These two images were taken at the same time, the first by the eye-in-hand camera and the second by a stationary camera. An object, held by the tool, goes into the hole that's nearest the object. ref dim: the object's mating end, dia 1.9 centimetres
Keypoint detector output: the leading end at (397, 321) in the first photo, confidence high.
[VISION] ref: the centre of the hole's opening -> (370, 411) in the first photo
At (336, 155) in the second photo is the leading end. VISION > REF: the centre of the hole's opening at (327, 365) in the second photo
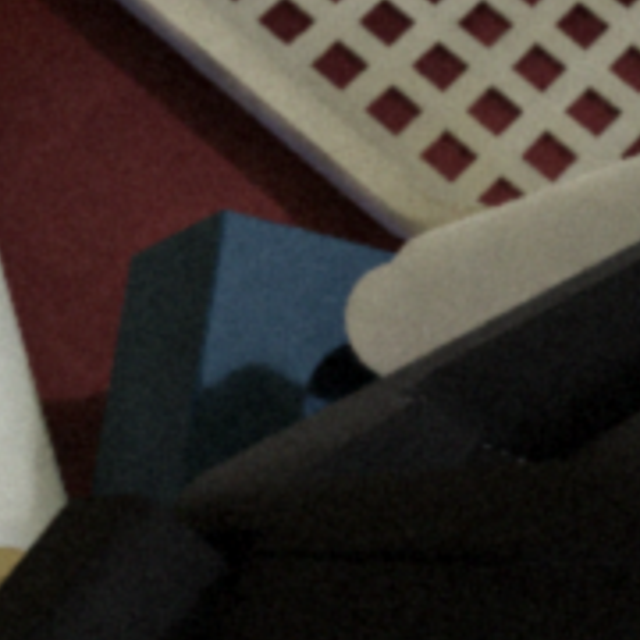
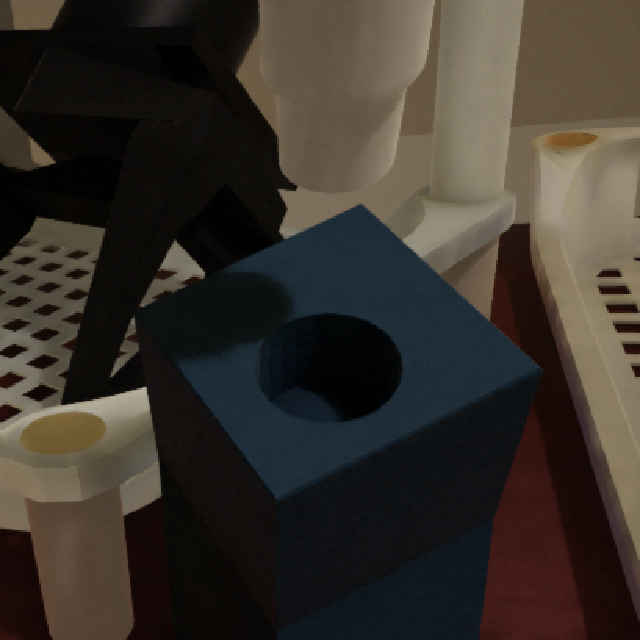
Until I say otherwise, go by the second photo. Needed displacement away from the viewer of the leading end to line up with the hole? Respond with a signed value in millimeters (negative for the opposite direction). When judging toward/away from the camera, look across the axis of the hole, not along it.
-13.0
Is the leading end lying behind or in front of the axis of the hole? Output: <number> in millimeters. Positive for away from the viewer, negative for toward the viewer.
13.0
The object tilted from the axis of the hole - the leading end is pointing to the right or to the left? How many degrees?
left, 0.2 degrees
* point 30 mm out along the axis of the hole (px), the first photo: (472, 391)
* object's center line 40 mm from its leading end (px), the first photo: (567, 275)
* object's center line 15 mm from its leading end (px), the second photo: (341, 54)
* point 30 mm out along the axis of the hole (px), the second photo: (336, 208)
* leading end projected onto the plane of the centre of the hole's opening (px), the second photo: (328, 300)
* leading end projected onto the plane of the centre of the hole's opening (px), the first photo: (309, 347)
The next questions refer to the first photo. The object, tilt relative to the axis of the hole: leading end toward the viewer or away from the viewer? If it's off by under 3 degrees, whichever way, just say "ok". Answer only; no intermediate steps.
ok
